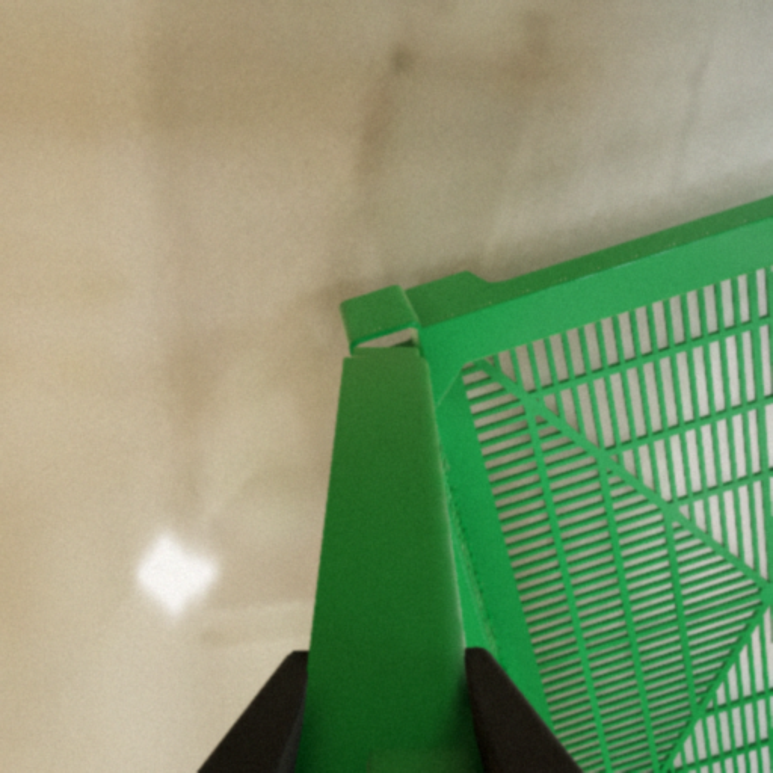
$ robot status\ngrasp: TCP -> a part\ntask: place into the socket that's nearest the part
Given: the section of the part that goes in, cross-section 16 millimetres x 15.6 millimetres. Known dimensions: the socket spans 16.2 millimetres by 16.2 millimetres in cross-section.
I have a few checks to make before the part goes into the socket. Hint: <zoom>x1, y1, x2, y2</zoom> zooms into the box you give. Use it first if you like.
<zoom>310, 240, 550, 480</zoom>
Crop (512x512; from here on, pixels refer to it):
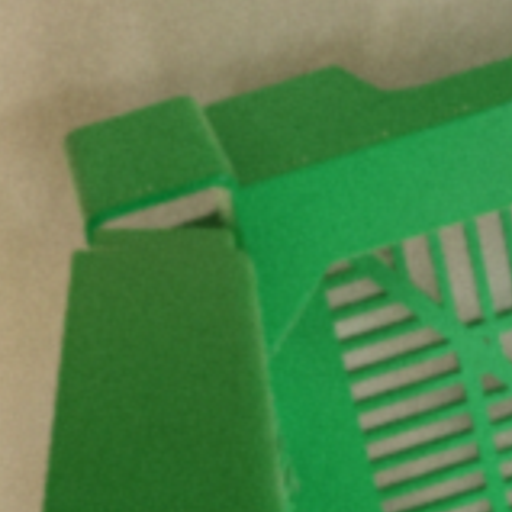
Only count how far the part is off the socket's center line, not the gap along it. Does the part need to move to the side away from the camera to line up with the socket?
Yes
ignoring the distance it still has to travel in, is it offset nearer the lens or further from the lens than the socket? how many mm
nearer the lens, 3.2 mm
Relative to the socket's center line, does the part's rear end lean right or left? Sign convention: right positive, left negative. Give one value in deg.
-7
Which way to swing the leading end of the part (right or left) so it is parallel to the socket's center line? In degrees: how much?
7° left
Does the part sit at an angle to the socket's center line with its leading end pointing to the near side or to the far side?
far side
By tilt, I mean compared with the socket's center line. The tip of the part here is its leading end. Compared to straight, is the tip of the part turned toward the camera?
No
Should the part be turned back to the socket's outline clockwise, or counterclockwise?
counterclockwise
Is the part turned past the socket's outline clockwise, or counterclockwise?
clockwise
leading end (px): x=164, y=293
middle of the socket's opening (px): x=178, y=263
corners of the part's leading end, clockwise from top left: x=93, y=228, x=234, y=226, x=234, y=356, x=96, y=357
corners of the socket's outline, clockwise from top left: x=94, y=225, x=227, y=183, x=260, y=300, x=132, y=341
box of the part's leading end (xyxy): [93, 226, 234, 357]
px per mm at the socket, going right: 8.5
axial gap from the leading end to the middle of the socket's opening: 11.7 mm
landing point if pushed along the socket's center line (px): x=148, y=248
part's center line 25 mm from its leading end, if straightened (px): x=203, y=404
